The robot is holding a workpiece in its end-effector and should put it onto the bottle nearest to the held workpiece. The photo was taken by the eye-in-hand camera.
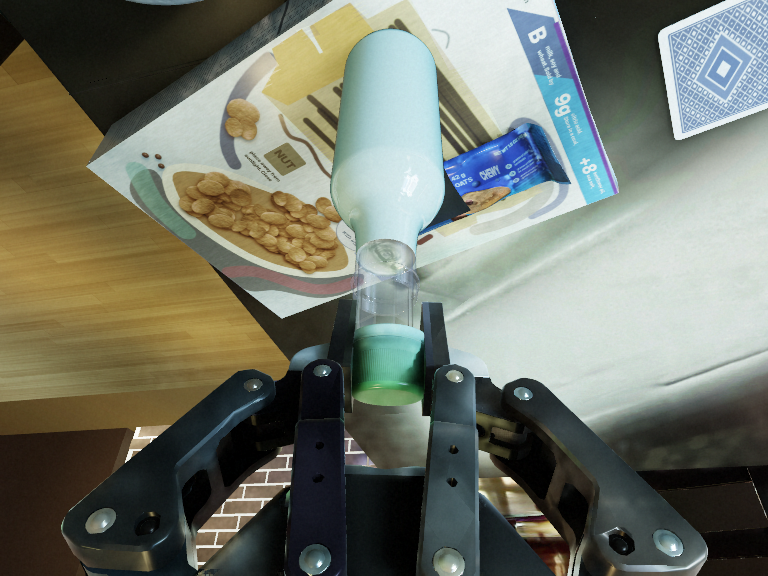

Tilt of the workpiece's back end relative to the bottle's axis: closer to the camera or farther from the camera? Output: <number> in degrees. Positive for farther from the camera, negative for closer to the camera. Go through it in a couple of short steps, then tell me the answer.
If it were straight, the workpiece would be seen about 59° from end-on
It's seen about 69° from end-on
Its back end leans 69 - 59 = 10° farther from the camera, so its leading end points closer to the camera
Answer: 10
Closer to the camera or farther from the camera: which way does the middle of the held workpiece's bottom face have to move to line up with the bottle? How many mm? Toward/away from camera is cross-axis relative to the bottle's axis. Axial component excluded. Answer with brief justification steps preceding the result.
Leading end at (389, 337), bottle at (384, 329)
Gap along the axis ≈ 2.6 mm
Pushed straight on, it lands at (389, 331)
Its miss has a component of 1.2 px farther from the camera
Scale that way ≈ 1.55 px/mm
Offset = 1.2 / 1.55 = 0.8 mm
Answer: closer, 0.8 mm
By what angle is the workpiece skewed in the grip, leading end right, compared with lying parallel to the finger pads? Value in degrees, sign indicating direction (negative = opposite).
0
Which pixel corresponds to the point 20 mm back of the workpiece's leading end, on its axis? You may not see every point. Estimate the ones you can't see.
(387, 395)
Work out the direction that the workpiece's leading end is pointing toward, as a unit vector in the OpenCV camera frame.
[0.03, -0.89, 0.45]
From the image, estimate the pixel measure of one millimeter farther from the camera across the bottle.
1.6
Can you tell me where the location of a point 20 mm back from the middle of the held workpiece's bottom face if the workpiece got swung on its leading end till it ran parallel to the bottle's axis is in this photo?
(387, 392)
